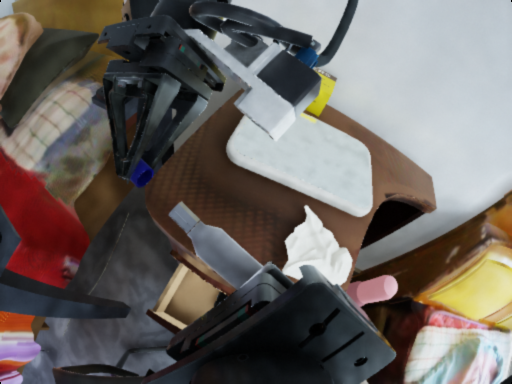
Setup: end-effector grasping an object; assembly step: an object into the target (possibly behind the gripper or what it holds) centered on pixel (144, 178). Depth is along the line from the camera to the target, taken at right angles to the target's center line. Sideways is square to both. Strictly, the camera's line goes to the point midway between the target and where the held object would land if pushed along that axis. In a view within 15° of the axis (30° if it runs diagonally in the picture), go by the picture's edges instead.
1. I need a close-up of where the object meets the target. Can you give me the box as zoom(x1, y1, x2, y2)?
zoom(120, 160, 240, 280)
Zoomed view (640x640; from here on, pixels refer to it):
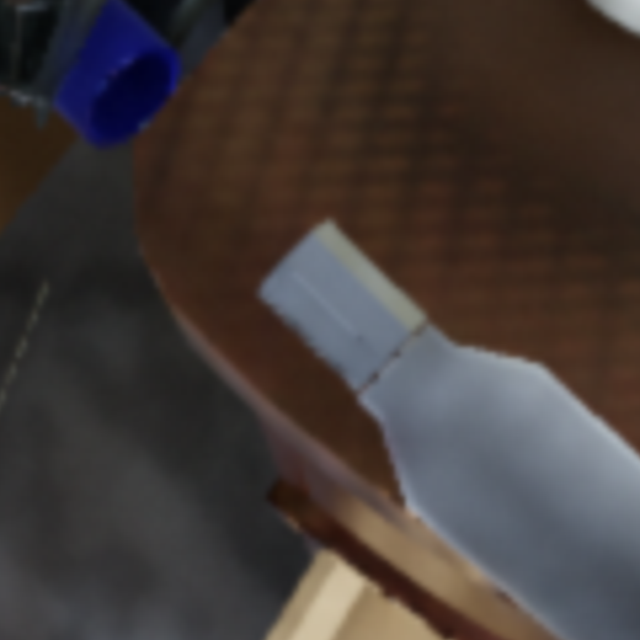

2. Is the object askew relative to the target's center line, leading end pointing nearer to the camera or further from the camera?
nearer

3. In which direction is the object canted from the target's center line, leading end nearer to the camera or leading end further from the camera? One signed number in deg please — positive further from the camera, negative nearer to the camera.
-13

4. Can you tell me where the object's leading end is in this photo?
(293, 257)

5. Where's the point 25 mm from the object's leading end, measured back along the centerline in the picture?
(430, 390)

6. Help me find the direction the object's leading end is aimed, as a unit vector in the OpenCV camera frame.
[-0.71, -0.70, -0.10]

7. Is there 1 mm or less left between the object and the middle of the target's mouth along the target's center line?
no

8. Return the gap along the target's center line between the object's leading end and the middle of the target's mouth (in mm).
34

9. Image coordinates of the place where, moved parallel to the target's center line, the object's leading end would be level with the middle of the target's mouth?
(131, 98)
